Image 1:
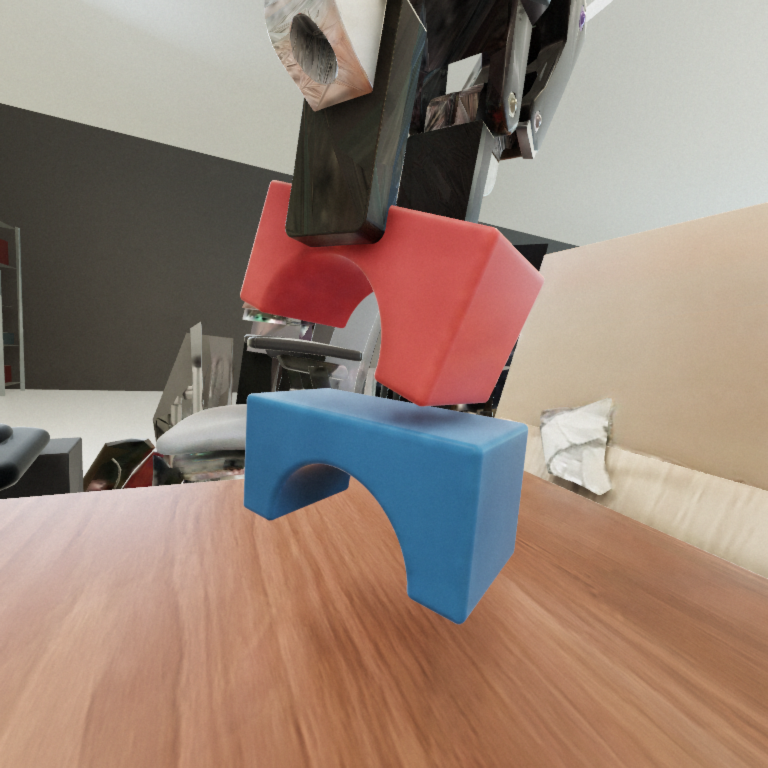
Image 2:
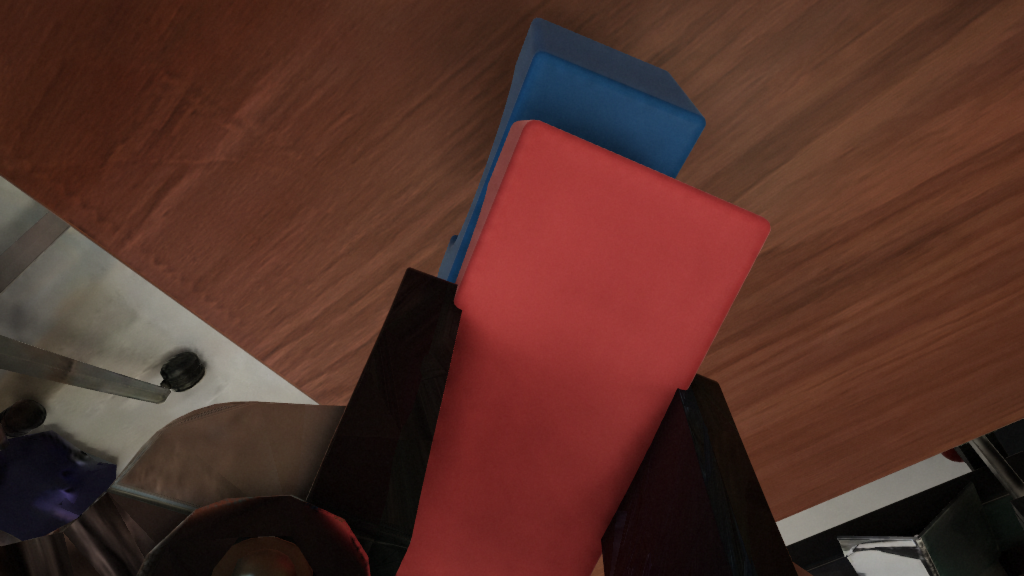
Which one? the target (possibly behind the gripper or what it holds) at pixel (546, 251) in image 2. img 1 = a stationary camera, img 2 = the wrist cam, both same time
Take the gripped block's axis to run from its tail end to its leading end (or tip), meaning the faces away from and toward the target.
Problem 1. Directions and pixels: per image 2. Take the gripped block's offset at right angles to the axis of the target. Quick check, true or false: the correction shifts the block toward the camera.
True

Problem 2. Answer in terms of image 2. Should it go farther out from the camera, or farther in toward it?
Farther in toward the camera, 7.4 mm.

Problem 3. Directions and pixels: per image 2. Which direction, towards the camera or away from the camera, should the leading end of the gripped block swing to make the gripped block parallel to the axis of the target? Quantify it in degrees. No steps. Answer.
18° towards

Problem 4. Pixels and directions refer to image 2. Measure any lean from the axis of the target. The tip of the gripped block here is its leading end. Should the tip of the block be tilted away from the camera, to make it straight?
No

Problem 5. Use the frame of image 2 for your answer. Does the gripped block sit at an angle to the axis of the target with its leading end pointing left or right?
left

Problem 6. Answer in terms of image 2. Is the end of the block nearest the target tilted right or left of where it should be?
left

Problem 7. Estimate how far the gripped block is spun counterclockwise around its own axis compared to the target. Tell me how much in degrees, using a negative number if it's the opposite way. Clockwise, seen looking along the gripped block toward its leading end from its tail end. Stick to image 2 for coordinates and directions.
-2
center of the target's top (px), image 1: (377, 407)
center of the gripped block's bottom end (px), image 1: (355, 348)
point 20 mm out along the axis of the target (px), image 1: (384, 318)
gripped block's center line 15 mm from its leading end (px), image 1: (377, 288)
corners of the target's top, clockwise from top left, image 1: (244, 393), (328, 387), (531, 423), (481, 448)
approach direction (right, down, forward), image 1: [-0.07, 0.99, 0.11]
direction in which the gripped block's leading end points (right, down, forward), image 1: [-0.35, 0.90, 0.24]
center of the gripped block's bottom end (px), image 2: (526, 330)
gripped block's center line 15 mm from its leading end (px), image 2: (534, 366)
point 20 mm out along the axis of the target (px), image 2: (551, 320)
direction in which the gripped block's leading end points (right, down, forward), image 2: [-0.05, -0.27, 0.96]
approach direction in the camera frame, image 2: [0.02, -0.55, 0.83]
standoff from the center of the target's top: 12.8 mm
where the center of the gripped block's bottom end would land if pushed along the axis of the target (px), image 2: (526, 287)
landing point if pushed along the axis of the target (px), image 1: (352, 401)

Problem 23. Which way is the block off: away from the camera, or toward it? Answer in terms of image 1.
away

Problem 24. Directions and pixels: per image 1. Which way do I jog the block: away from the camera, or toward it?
toward

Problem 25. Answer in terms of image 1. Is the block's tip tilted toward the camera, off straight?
No.

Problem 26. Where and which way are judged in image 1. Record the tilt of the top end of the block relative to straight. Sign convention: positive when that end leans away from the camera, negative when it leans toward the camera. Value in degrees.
-9°
